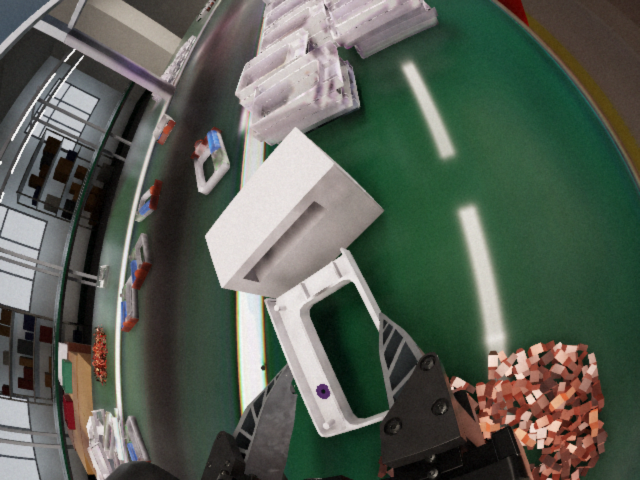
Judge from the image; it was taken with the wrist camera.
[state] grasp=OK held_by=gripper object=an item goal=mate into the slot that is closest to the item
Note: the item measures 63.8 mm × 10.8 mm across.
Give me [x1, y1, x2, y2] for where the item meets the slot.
[200, 120, 560, 480]
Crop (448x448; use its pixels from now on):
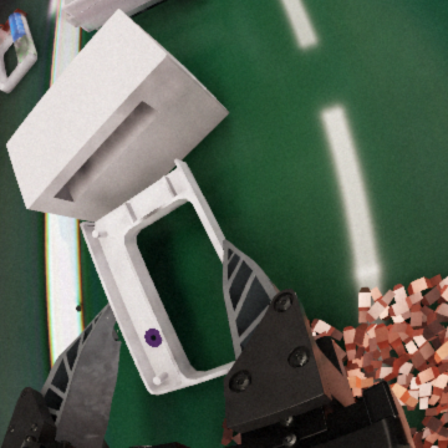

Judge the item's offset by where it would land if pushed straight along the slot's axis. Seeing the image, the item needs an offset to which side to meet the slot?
The left

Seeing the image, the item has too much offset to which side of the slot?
The right

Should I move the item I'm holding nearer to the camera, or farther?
I should move it nearer.

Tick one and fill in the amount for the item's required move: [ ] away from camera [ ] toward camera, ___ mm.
Toward camera, 13.2 mm

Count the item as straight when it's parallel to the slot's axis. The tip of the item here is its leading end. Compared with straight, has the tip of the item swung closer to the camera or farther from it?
closer

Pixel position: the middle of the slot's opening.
[104, 156]

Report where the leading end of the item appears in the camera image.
[130, 195]

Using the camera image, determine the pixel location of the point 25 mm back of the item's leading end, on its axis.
[149, 240]

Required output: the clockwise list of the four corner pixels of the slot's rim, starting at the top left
[142, 100], [160, 112], [74, 202], [53, 197]

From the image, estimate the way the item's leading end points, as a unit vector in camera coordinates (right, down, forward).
[-0.39, -0.81, 0.45]

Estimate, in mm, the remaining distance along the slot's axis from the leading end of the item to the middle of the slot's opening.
19.2 mm
